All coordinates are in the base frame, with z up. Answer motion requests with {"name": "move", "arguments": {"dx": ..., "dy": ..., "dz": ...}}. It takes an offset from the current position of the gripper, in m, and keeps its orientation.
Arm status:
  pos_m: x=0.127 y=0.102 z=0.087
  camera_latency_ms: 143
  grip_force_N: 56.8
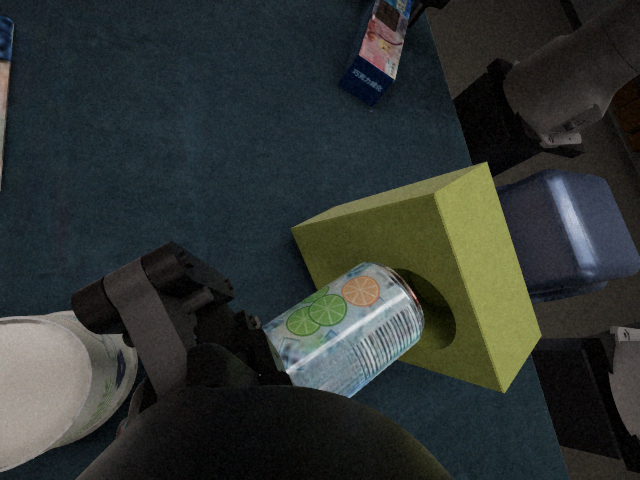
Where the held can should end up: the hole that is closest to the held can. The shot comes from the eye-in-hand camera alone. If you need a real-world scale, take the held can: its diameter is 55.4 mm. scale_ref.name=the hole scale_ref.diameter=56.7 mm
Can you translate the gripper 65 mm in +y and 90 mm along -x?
{"name": "move", "arguments": {"dx": -0.090, "dy": 0.065, "dz": 0.000}}
